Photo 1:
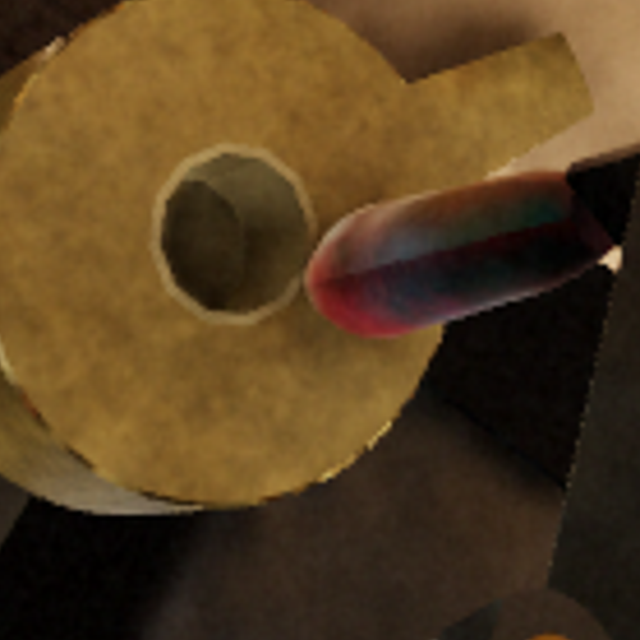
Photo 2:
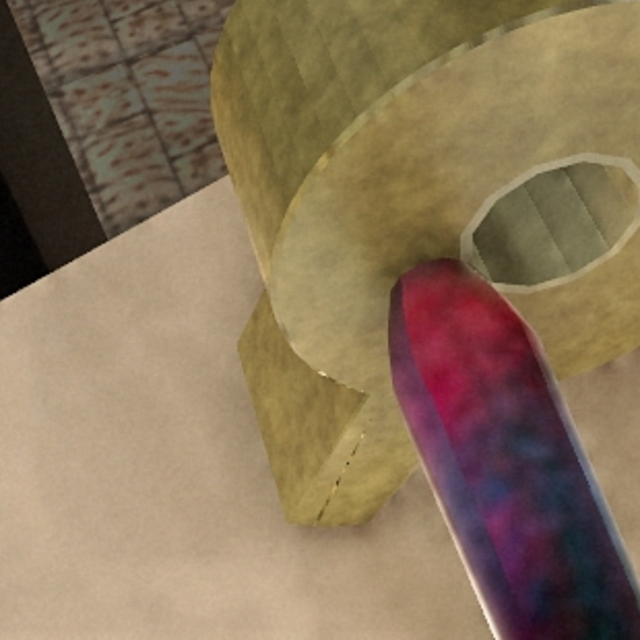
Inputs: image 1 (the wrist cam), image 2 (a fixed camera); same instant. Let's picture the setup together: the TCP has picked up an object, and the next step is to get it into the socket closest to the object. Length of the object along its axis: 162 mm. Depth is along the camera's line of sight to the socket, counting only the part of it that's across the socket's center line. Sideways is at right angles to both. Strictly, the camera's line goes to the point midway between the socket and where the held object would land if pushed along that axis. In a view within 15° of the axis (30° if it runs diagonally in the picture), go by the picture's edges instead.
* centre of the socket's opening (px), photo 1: (235, 233)
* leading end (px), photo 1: (338, 282)
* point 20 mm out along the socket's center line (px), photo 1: (303, 210)
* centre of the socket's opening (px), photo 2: (555, 226)
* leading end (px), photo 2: (431, 286)
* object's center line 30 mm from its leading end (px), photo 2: (535, 532)
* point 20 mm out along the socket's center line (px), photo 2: (635, 372)
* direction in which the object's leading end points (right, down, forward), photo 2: [-0.26, -0.65, 0.71]
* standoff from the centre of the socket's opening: 1.1 mm
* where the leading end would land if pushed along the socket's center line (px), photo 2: (428, 279)
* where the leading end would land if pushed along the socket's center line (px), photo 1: (335, 283)
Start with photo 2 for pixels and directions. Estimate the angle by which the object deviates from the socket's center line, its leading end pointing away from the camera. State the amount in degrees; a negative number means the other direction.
-1
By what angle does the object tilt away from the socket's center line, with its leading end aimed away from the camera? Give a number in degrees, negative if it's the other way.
-1
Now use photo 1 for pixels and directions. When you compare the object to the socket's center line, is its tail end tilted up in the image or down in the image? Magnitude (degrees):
0 degrees
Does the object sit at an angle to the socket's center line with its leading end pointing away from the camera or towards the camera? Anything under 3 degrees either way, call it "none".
none
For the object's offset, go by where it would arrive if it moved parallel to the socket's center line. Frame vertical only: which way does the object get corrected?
Toward the top
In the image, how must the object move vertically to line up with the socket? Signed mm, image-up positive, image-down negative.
+9.7 mm
